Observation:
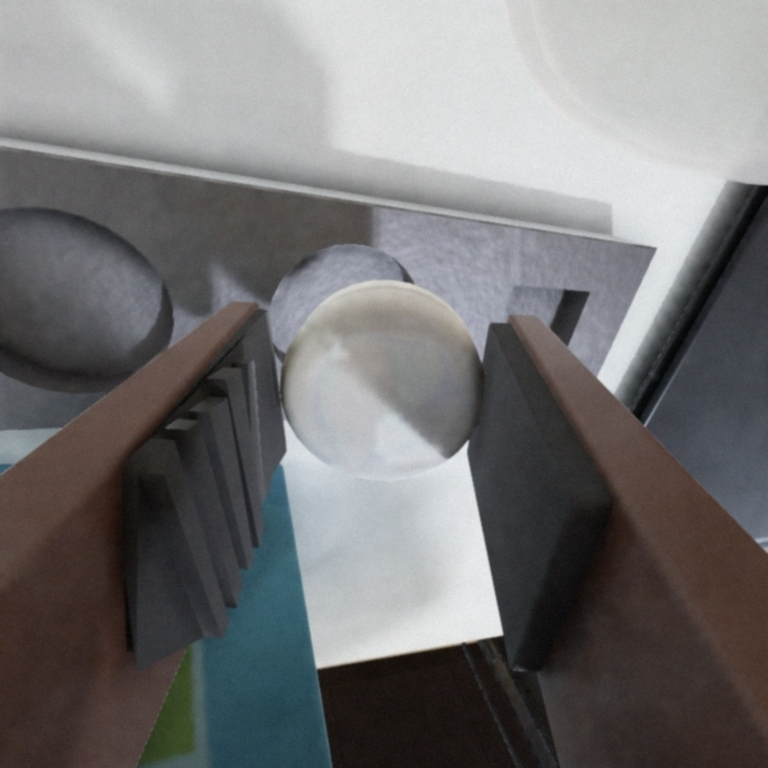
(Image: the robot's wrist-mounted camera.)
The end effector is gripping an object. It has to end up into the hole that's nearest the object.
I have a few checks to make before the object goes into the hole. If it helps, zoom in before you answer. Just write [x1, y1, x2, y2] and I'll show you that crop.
[170, 100, 530, 460]
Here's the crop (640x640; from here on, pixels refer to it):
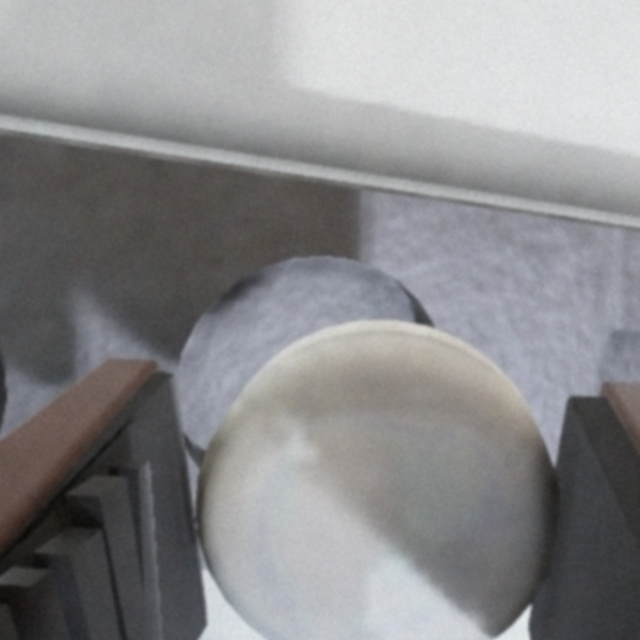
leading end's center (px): [381, 481]
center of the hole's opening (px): [317, 398]
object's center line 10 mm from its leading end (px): [377, 524]
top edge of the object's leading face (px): [381, 317]
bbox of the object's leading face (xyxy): [220, 318, 542, 617]
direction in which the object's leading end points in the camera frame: [0.03, -0.40, 0.91]
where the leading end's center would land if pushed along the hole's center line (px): [313, 377]
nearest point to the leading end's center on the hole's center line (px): [384, 506]

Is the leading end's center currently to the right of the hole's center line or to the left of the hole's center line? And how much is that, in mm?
0 mm

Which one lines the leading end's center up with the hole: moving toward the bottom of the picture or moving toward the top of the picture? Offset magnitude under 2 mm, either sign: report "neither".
down

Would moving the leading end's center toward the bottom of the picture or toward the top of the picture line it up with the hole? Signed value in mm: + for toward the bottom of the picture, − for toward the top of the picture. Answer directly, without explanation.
3

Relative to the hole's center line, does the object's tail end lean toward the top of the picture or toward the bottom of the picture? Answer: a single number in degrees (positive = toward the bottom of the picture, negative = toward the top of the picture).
-8

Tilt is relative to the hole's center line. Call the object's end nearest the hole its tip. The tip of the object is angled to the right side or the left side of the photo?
It is angled to the right side.

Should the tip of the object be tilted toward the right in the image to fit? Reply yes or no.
no
